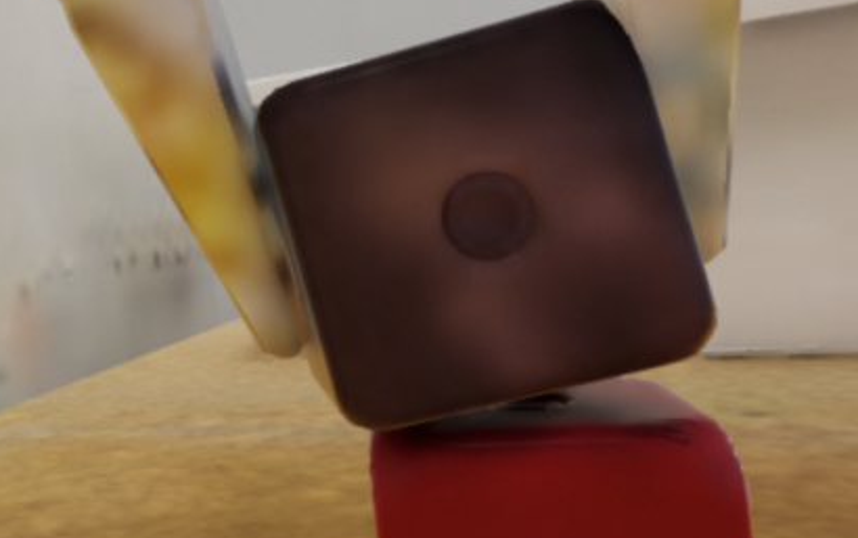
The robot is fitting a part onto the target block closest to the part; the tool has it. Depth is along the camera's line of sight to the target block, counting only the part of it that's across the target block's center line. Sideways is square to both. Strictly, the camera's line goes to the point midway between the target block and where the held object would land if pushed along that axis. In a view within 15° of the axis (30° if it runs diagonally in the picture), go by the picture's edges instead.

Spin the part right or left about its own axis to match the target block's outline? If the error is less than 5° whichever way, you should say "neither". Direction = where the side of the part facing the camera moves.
left
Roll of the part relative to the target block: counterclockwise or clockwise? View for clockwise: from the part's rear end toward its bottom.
counterclockwise
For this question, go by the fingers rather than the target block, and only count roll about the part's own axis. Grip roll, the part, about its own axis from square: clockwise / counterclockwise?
counterclockwise
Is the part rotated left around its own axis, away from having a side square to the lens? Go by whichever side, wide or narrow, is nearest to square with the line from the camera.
no
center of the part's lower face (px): [490, 376]
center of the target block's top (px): [524, 401]
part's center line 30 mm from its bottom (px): [415, 116]
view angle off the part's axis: 80°
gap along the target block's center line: 3 mm
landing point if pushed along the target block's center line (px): [493, 403]
